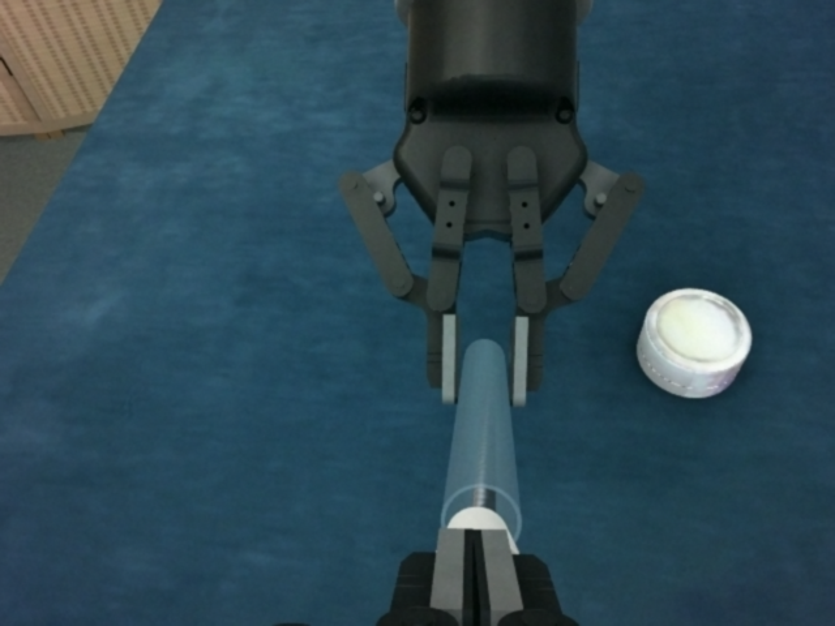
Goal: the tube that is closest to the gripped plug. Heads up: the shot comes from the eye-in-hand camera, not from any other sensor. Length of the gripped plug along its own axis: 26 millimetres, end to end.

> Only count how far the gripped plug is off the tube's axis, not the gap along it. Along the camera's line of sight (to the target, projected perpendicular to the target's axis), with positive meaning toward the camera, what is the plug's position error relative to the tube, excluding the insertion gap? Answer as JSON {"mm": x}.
{"mm": 3.1}

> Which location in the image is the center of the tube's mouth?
(481, 522)

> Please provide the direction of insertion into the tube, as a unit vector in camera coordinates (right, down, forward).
[0.09, -0.15, 0.98]

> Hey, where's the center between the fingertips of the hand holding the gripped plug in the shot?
(473, 590)

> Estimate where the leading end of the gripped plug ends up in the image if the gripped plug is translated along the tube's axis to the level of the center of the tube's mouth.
(477, 511)

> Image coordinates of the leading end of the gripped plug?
(477, 536)

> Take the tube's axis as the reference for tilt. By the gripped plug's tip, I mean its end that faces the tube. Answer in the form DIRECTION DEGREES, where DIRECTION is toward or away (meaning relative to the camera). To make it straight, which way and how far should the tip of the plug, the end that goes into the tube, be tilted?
toward 5

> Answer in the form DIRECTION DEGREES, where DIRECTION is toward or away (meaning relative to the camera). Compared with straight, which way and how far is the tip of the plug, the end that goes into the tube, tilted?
away 5

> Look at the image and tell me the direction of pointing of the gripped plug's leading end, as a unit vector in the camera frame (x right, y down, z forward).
[0.08, -0.07, 0.99]

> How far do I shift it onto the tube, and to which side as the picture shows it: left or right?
0.9 mm to the right

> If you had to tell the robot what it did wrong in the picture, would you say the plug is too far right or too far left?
I'd say it's too far left.

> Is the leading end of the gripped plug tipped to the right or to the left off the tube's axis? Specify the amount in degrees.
1° left

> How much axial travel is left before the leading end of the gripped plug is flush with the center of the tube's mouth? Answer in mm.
14.4 mm
